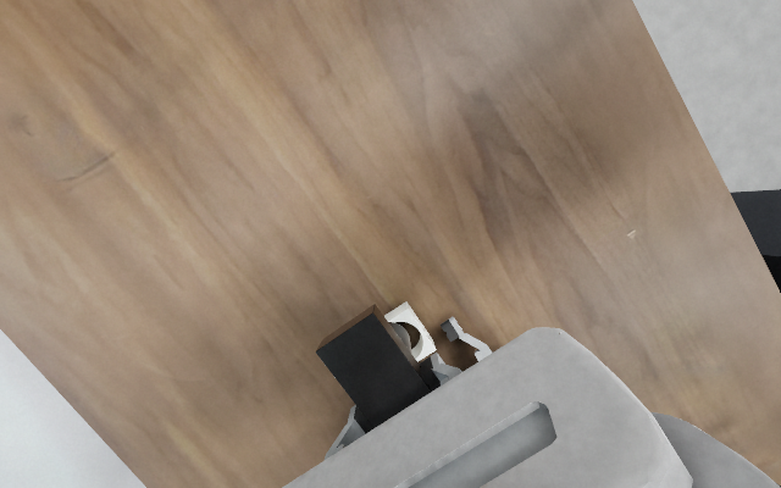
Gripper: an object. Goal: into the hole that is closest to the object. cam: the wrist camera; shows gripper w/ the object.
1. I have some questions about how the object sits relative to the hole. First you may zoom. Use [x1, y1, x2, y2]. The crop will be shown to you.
[320, 300, 460, 440]
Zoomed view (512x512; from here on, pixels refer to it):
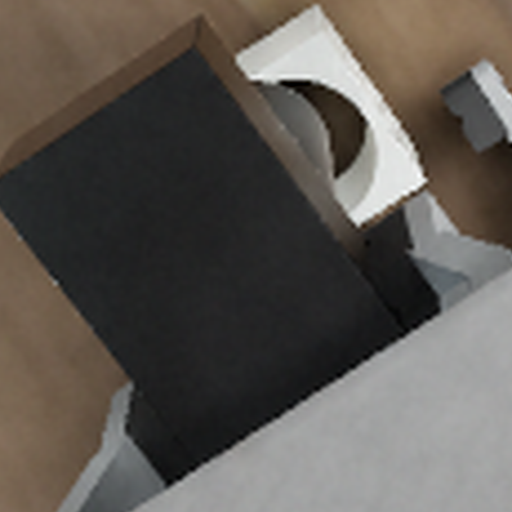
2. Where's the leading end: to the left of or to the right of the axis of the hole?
Left
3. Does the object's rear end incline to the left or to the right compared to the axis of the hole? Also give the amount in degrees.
Left, 1 degree
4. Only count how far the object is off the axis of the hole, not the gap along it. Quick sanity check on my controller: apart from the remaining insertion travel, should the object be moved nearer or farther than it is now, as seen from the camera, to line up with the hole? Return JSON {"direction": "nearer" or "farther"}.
{"direction": "farther"}
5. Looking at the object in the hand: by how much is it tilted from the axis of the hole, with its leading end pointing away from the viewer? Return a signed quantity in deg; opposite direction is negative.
1
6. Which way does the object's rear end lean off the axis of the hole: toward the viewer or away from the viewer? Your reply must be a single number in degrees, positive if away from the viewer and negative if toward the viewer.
-1
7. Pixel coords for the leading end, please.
(255, 149)
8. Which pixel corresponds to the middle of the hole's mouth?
(295, 158)
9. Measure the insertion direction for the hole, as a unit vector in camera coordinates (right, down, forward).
[-0.01, -0.12, 0.99]
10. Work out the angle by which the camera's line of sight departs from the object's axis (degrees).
27 degrees
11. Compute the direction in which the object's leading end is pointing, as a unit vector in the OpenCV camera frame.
[0.01, -0.11, 0.99]
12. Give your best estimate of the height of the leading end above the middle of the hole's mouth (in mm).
3.3 mm
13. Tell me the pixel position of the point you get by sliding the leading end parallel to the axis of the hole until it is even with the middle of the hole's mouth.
(255, 143)
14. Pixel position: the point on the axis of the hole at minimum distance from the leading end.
(295, 165)
